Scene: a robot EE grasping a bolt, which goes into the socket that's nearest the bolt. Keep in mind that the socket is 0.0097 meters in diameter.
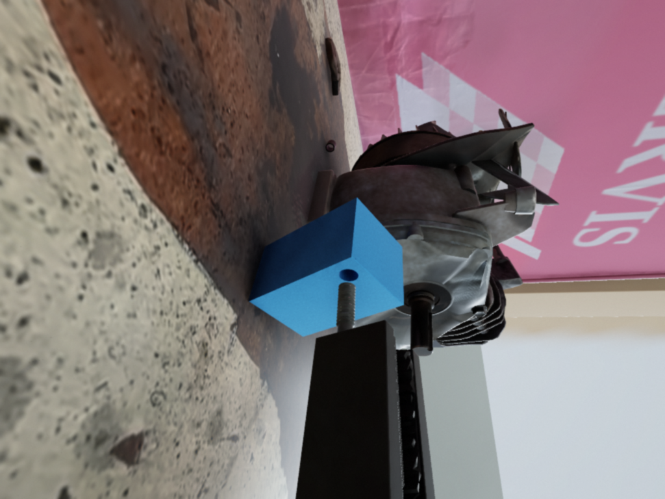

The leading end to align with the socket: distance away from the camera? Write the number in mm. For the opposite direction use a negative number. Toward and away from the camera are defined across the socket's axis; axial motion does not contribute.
8.7
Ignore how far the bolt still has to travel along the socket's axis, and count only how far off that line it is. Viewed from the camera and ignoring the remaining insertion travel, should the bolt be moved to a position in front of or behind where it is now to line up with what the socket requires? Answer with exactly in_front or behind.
behind
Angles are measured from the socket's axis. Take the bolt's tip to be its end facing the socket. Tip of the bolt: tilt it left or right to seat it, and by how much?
Right by 2°
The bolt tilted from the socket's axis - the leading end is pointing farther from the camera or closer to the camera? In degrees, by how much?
1 degree farther
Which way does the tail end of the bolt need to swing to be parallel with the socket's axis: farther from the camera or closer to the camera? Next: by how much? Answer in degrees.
1 degree farther
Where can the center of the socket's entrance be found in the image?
(348, 275)
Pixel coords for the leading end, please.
(347, 287)
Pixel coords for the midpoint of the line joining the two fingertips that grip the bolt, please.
(368, 349)
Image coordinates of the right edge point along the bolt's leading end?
(355, 287)
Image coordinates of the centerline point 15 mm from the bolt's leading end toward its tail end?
(345, 315)
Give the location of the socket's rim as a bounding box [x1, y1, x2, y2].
[338, 269, 358, 281]
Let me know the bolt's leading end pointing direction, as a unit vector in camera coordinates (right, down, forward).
[0.06, -0.74, 0.67]
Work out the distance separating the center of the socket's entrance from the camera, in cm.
17.8 cm
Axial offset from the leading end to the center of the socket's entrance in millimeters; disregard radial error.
13.6 mm
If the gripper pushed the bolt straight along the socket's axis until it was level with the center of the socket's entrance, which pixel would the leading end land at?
(349, 264)
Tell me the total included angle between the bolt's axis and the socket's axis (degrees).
3
